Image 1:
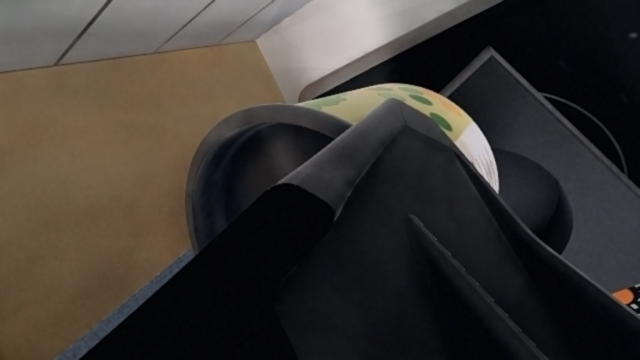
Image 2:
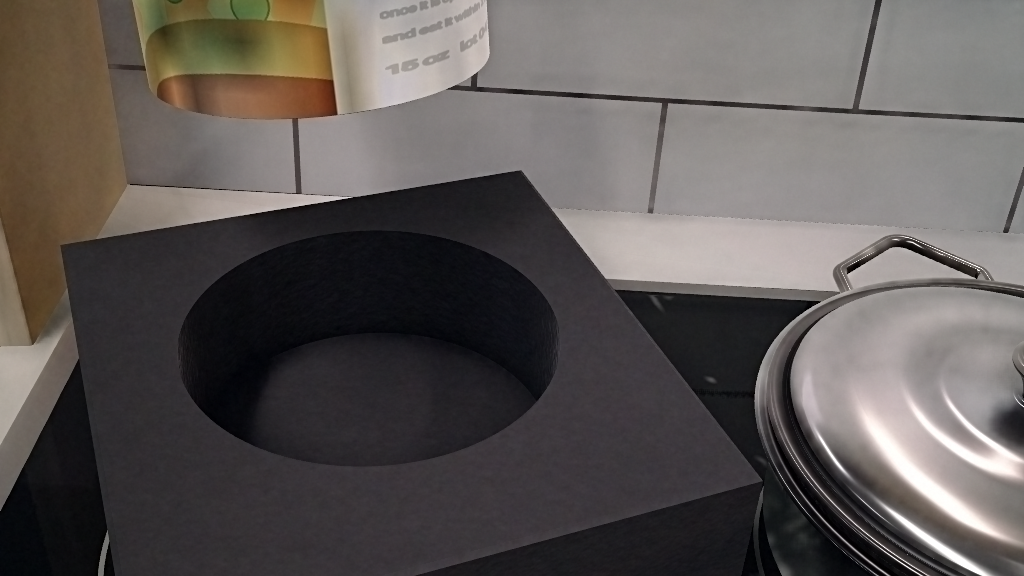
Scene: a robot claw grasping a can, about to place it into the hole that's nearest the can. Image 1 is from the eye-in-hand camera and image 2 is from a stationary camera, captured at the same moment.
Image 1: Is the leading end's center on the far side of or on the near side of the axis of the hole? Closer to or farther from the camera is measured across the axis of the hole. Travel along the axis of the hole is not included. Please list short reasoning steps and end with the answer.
Image 1: leading end at (390, 181), hole at (474, 222)
Image 2: leading end at (321, 63), hole at (371, 333)
Let g be the gap along the axis, d the offset away from image 1's camera, and s the offset to the right in image 1
s ≈ -31.4 mm
In image 1 it looks -11.5 mm out along the axis: 0.52 g + 0.84 d + 0.17 s = -11.5
In image 2 it looks 51.1 mm out along the axis: 0.79 g - 0.49 d - 0.38 s = 51.1
Solving: g = 32.5 mm, d = -27.5 mm
Answer: near side
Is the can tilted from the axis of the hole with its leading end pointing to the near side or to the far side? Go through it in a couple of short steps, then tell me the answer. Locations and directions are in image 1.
Leading end at (390, 181)
10 mm back along its center line: (379, 192)
If it were straight, that would be at (383, 195)
The difference has a component of 2.0 px to the near side
At about 2.83 px/mm, that's 2.0 / 2.83 = 0.7 mm
Its back end leans asin(0.7 / 10) = 4° that way, so its leading end points to the far side
Answer: far side
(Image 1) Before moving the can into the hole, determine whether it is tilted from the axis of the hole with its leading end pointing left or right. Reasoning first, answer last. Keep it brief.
Leading end at (390, 181)
10 mm back along its center line: (379, 192)
If it were straight, that would be at (383, 195)
The difference has a component of 4.9 px left
At about 3.26 px/mm, that's 4.9 / 3.26 = 1.5 mm
Its back end leans asin(1.5 / 10) = 9° that way, so its leading end points right
Answer: right
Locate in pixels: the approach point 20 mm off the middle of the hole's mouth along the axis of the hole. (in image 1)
(473, 250)
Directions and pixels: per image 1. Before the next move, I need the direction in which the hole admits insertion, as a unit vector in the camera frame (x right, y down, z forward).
[0.39, -0.42, 0.82]
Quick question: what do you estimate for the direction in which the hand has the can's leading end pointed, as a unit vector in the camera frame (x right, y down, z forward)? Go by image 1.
[0.53, -0.32, 0.79]
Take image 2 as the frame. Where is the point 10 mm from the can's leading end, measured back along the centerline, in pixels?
(315, 10)
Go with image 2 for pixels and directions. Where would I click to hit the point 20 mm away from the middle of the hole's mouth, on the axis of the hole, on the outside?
(369, 238)
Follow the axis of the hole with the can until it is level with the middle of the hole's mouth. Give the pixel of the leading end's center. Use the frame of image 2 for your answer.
(329, 210)
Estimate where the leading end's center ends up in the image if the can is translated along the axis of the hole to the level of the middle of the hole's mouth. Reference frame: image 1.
(407, 148)
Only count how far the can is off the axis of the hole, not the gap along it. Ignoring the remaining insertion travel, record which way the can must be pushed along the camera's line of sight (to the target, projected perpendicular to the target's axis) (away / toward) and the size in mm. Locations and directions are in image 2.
Toward, 41.4 mm
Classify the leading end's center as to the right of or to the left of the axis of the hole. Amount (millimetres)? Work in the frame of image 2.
6.9 mm left
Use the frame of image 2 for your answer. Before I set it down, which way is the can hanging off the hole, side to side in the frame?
Left
